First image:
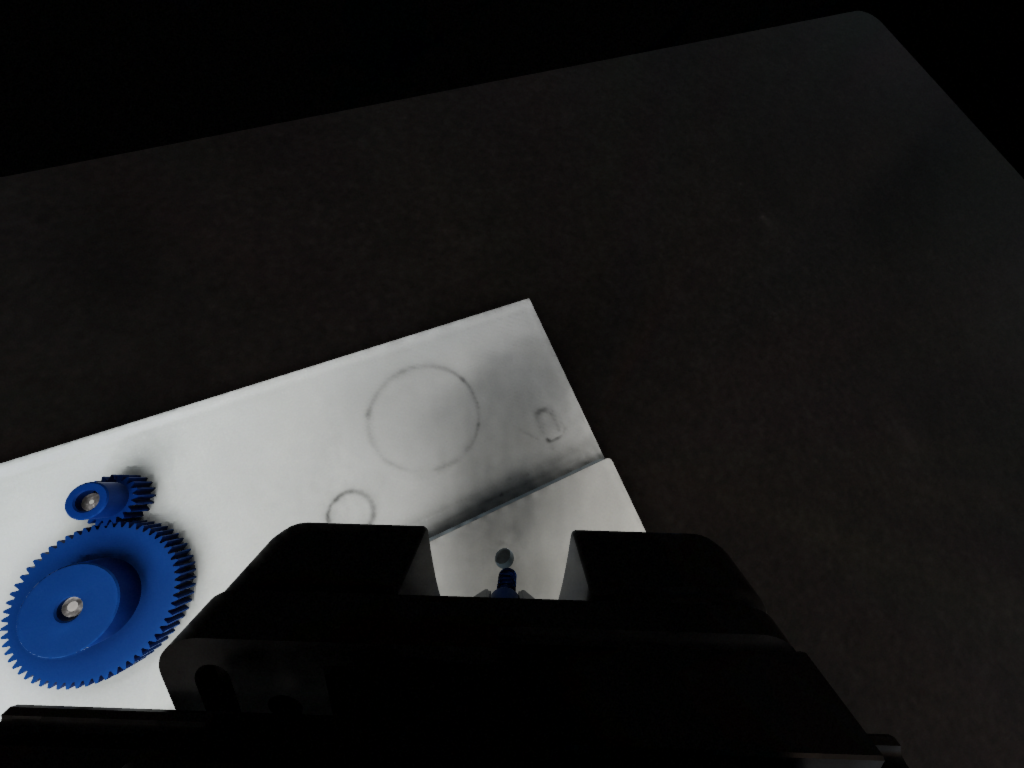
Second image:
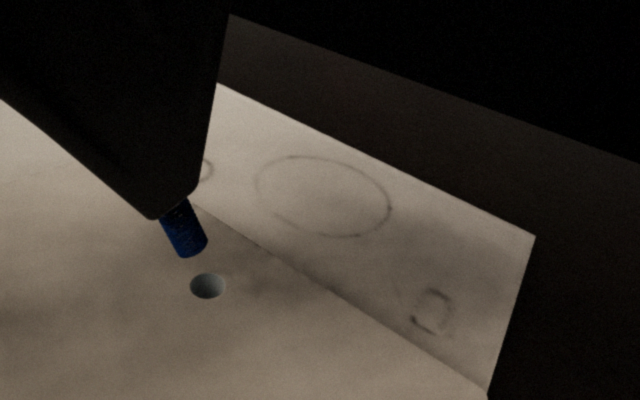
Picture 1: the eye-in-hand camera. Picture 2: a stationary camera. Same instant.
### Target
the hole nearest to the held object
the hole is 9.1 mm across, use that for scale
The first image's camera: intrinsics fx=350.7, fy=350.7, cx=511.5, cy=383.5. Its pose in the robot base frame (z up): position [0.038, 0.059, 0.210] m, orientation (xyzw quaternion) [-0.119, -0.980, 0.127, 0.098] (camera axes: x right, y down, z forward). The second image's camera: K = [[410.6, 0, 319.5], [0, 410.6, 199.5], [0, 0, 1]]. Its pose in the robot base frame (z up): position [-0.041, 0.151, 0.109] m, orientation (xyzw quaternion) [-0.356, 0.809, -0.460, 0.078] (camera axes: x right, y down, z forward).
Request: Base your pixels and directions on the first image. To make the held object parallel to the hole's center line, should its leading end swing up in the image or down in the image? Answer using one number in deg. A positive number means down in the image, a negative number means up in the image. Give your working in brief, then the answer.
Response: Leading end at (507, 575)
10 mm back along its center line: (506, 590)
If it were straight, that would be at (511, 581)
The difference has a component of 8.9 px down in the image
At about 2.64 px/mm, that's 8.9 / 2.64 = 3.4 mm
Its tail end leans asin(3.4 / 10) = 20° that way, so its leading end points up in the image
=> 20
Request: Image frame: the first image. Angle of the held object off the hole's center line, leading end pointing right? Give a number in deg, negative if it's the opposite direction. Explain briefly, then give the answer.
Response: Leading end at (507, 575)
10 mm back along its center line: (506, 590)
If it were straight, that would be at (511, 581)
The difference has a component of 4.7 px left
At about 2.33 px/mm, that's 4.7 / 2.33 = 2.0 mm
Its tail end leans asin(2.0 / 10) = 12° that way, so its leading end points right
=> 12
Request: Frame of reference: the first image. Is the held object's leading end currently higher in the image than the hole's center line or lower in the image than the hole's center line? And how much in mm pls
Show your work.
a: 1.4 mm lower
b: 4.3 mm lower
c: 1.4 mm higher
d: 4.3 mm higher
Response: Leading end at (507, 575), hole at (504, 558)
Gap along the axis ≈ 15.2 mm
Pushed straight in, it lands at (503, 568)
Its miss has a component of 9.7 px down in the image
Scale that way ≈ 2.23 px/mm
Offset = 9.7 / 2.23 = 4.3 mm
=> b
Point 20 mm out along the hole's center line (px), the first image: (510, 567)
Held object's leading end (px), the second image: (192, 246)
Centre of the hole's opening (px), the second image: (207, 285)
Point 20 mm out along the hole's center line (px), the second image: (211, 229)
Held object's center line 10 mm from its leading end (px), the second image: (176, 215)
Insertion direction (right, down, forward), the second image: [-0.20, 0.80, 0.56]
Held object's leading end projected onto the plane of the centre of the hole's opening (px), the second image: (191, 287)
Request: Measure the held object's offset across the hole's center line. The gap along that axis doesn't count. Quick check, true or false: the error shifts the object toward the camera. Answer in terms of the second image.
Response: True
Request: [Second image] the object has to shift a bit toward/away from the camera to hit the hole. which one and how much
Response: away, 1.0 mm
